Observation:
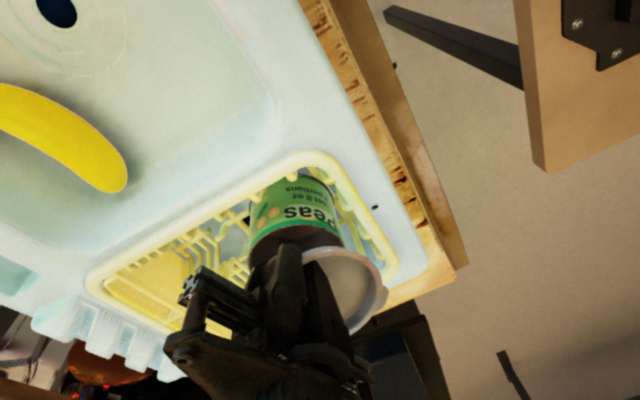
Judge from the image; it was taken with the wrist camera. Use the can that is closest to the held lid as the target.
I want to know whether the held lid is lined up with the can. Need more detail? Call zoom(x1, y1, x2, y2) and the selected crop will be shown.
zoom(190, 160, 430, 400)
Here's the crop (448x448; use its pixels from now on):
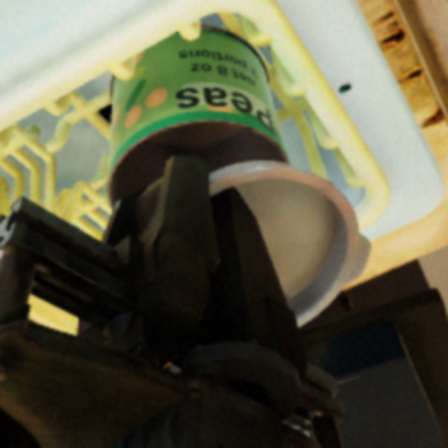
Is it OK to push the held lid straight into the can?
No. Swing the held lid's rear end 7.7° left and 12.3° away from the camera, pivoting on its leading end. Shift the held lid 12 mm left and 3 mm away from the camera. Then guide it straight in.
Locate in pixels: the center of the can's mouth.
(201, 188)
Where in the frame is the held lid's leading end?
(246, 241)
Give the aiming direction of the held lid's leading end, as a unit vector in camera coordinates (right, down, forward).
[-0.25, -0.40, 0.88]
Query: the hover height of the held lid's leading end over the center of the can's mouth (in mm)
27 mm
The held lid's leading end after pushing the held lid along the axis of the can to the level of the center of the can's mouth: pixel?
(235, 177)
